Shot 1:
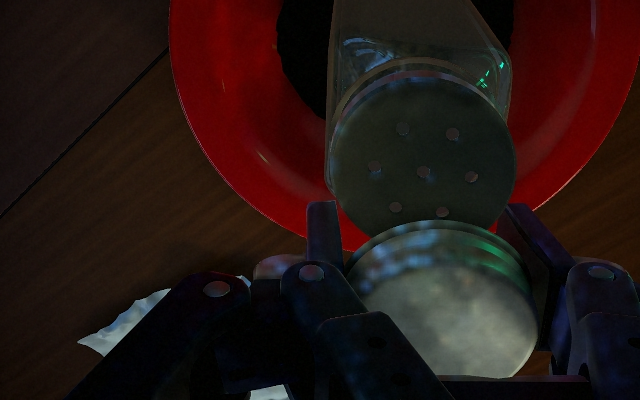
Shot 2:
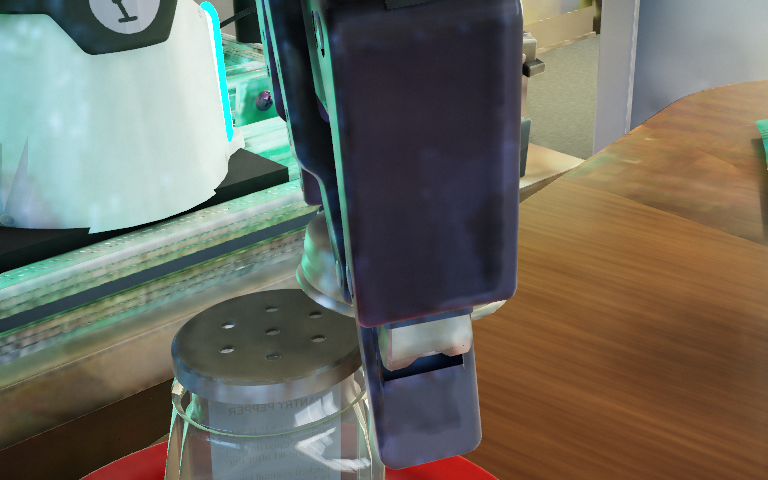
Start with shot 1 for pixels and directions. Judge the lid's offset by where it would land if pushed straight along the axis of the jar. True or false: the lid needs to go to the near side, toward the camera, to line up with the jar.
True
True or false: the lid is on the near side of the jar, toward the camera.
False
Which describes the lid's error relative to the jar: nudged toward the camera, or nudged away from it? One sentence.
It's nudged away from the camera.
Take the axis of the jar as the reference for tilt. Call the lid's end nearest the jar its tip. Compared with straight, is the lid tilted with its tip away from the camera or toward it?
It's tilted with its tip toward the camera.
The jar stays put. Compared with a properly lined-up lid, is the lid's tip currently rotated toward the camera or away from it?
The tip is rotated 9° toward the camera.
